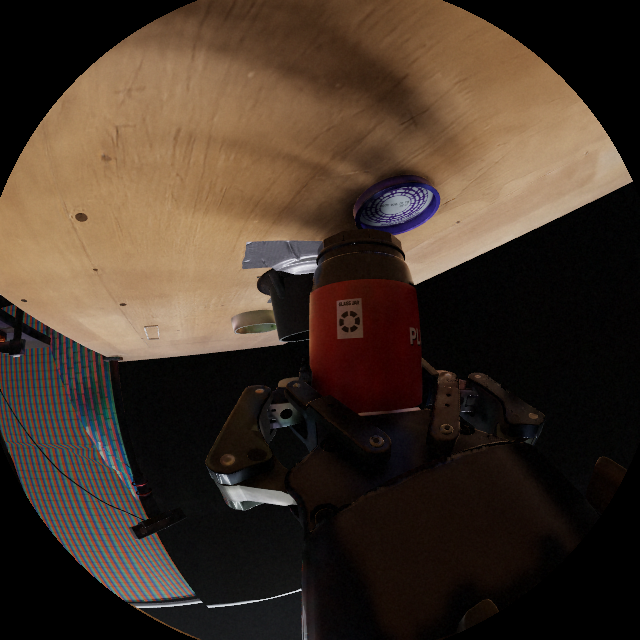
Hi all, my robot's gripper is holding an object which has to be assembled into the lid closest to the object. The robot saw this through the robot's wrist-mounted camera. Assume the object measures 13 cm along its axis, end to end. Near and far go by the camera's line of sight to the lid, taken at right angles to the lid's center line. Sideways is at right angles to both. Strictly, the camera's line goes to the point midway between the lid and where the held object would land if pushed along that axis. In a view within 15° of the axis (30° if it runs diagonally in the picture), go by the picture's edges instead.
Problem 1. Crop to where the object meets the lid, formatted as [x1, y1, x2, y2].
[220, 140, 560, 480]
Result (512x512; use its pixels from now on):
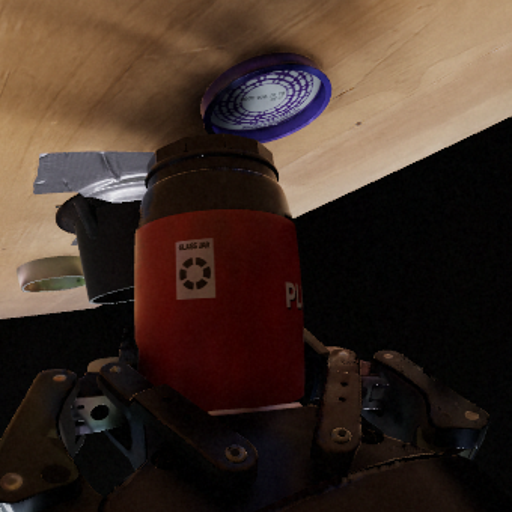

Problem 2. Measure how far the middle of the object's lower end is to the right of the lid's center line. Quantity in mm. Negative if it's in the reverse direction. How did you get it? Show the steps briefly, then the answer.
Leading end at (210, 164), lid at (269, 109)
Gap along the axis ≈ 18.5 mm
Pushed straight in, it lands at (200, 132)
Its miss has a component of 72.8 px to the left
Scale that way ≈ 2.02 px/mm
Offset = 72.8 / 2.02 = 36.0 mm
Answer: -36.0

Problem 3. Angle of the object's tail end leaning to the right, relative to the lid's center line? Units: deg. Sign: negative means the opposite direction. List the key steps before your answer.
Leading end at (210, 164)
50 mm back along its center line: (217, 268)
If it were straight, that would be at (238, 265)
The difference has a component of 20.5 px to the left
At about 2.25 px/mm, that's 20.5 / 2.25 = 9.1 mm
Its tail end leans asin(9.1 / 50) = 10° that way, so its leading end points to the right
Answer: -10
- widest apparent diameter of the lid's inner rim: 120 px
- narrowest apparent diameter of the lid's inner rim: 63 px
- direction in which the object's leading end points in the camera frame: [-0.01, -0.99, 0.17]
